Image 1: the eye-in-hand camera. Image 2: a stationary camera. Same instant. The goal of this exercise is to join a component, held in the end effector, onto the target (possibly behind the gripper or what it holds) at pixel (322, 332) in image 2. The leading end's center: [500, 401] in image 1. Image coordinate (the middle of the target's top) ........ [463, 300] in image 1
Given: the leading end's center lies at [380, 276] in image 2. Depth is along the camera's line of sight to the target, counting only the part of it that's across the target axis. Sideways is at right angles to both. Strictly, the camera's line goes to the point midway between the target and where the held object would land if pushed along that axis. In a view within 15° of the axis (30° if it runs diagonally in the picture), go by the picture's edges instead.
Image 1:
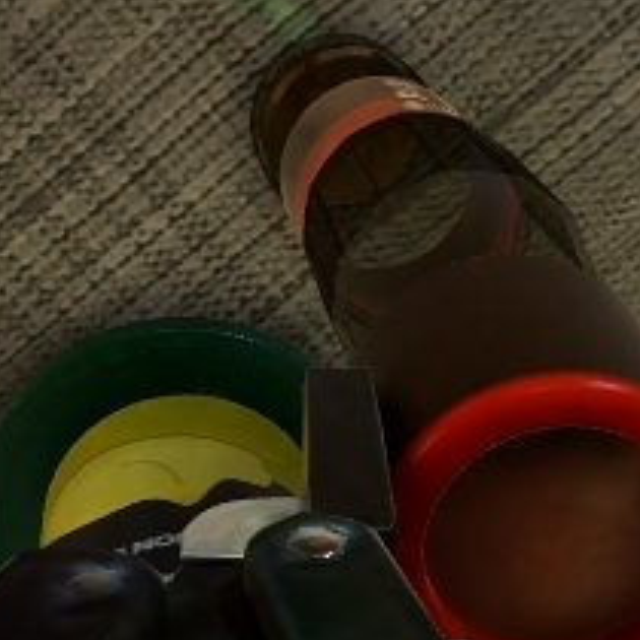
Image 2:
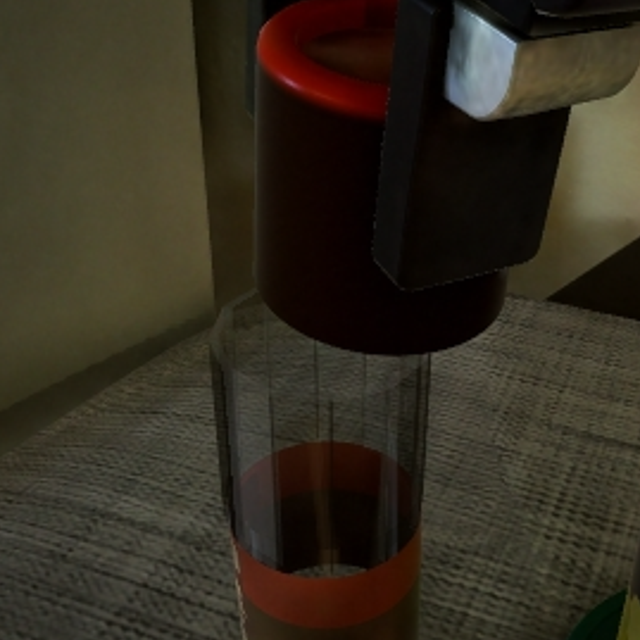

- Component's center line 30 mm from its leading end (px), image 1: [540, 522]
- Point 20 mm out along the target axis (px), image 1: [500, 358]
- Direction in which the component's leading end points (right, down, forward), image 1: [0.01, -0.39, 0.92]
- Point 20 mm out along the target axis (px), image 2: [321, 213]
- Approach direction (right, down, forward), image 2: [-0.03, 0.83, 0.56]
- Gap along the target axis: 4.0 mm
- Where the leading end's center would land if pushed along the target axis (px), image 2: [380, 298]
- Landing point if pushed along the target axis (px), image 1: [493, 388]
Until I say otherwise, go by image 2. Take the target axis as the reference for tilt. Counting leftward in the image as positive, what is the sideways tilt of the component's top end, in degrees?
-4°
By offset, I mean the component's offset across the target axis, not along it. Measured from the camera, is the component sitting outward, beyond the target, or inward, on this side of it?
Outward
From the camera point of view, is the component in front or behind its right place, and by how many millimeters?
Behind, 9.2 mm
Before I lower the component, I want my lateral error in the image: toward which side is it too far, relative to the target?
The right.
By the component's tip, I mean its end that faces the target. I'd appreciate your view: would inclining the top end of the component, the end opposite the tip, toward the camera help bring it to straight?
No
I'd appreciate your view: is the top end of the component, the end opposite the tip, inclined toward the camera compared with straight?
Yes
